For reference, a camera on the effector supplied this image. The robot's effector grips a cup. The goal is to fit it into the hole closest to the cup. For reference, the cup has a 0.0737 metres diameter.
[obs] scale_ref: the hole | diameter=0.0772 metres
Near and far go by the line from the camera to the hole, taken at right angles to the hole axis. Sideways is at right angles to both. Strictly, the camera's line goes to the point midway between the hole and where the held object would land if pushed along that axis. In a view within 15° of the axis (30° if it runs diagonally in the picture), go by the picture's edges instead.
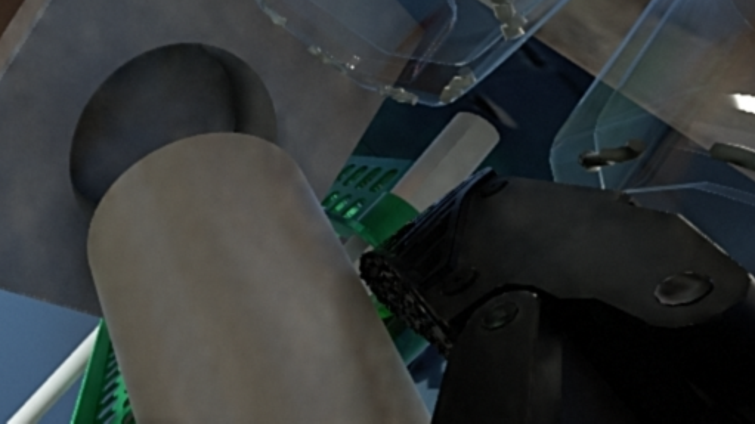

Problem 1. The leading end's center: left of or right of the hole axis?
left
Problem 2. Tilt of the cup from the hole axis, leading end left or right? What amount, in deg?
right, 13 deg
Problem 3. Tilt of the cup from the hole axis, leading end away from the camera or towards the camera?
towards
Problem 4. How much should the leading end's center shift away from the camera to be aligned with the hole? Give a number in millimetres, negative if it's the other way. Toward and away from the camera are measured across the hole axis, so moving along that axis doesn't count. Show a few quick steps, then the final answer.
Leading end at (205, 231), hole at (184, 153)
Gap along the axis ≈ 19.3 mm
Pushed straight in, it lands at (182, 206)
Its miss has a component of 35.7 px away from the camera
Scale that way ≈ 2.38 px/mm
Offset = 35.7 / 2.38 = 15.0 mm
Final answer: -15.0
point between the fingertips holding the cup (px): (271, 331)
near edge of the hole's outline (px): (109, 75)
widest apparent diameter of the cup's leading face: 232 px
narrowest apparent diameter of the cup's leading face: 169 px
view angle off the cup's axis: 45 deg
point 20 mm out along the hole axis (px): (208, 175)
